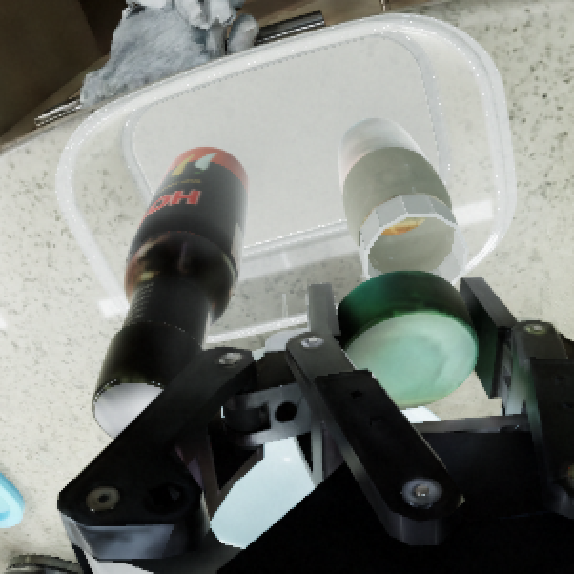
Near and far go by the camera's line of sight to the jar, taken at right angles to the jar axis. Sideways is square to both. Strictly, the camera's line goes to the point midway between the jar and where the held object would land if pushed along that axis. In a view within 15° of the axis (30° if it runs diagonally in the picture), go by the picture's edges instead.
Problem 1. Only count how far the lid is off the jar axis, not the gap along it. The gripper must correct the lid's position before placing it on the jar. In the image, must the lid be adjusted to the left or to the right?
To the right
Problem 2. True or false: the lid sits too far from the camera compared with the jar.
True
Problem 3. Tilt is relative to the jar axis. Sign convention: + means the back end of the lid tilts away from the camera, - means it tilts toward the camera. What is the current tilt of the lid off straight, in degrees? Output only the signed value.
+3
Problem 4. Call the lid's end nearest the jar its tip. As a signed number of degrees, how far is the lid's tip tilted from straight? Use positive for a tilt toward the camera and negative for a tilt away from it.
+3°
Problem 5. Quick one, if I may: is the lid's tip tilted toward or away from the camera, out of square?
Toward
